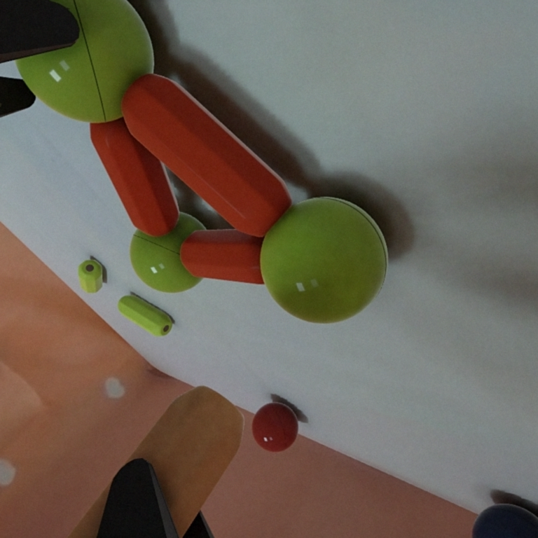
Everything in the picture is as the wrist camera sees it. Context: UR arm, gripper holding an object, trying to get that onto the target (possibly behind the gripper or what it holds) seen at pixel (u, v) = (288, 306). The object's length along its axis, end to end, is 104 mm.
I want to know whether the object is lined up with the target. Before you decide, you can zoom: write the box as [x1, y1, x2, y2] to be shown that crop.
[150, 220, 380, 450]
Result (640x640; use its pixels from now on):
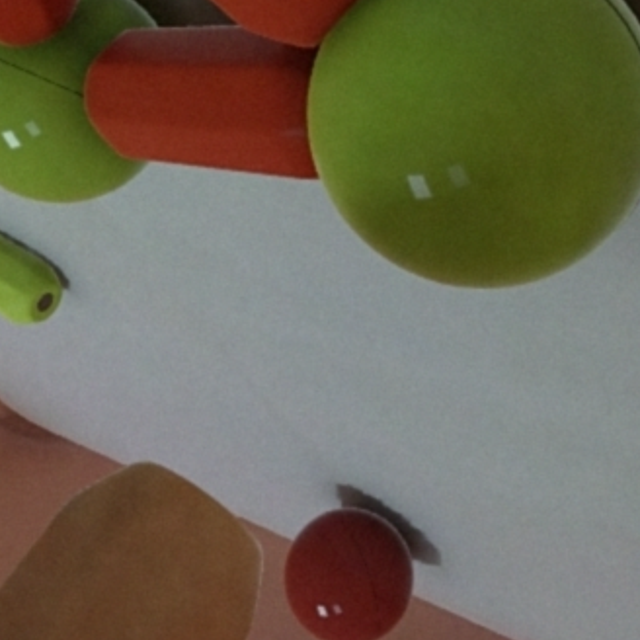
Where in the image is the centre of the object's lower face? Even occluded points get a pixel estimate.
[372, 265]
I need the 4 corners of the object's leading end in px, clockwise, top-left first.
[300, 154], [500, 293], [434, 362], [265, 242]
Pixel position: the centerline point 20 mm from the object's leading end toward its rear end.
[248, 442]
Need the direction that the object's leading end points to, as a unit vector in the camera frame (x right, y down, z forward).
[0.54, -0.69, 0.48]
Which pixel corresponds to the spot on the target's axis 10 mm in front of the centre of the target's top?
[325, 322]
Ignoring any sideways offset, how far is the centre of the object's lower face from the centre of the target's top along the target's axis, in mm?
2 mm
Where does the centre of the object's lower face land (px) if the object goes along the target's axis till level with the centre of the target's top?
[385, 248]
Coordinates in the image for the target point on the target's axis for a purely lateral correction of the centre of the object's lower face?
[373, 258]
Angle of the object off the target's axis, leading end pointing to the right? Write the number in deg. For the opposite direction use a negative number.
-1
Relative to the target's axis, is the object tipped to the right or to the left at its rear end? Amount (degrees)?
1° right
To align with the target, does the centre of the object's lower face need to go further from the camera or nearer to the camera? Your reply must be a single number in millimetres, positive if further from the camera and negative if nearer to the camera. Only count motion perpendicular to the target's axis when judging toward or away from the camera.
-2
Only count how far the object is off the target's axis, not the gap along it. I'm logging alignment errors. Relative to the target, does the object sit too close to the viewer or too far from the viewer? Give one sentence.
It sits too far from the viewer.
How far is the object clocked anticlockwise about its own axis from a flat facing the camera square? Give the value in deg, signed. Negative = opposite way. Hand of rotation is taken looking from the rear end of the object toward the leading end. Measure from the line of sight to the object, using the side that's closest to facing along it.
1
